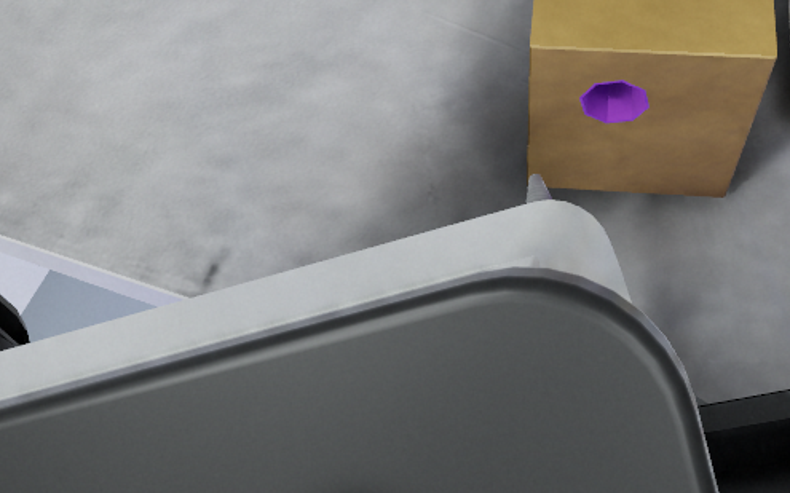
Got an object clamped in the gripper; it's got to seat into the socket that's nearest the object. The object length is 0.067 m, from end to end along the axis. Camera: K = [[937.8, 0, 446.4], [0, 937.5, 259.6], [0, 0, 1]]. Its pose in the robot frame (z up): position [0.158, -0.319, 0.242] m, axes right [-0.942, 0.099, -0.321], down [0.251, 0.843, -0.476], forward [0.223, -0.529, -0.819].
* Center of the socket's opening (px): [614, 102]
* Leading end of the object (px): [534, 176]
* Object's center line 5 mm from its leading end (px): [537, 193]
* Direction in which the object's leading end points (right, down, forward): [-0.09, -0.85, 0.52]
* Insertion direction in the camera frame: [0.11, -0.88, 0.47]
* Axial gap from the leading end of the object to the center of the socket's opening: 27.4 mm
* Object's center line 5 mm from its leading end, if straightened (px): [533, 193]
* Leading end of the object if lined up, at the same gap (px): [611, 192]
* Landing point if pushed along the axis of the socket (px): [541, 86]
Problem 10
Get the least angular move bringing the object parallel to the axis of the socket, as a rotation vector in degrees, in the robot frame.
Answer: [0, 0, -12]
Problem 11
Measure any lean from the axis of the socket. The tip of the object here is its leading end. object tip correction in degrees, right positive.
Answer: 12
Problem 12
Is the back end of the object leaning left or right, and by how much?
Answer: Right, 12°
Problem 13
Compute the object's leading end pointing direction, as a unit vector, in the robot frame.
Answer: [-0.01, -1.00, 0.01]
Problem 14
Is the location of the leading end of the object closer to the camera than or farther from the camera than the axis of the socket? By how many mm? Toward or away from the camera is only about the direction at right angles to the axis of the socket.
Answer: 5.6 mm closer
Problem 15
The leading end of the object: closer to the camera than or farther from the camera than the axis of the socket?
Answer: Closer
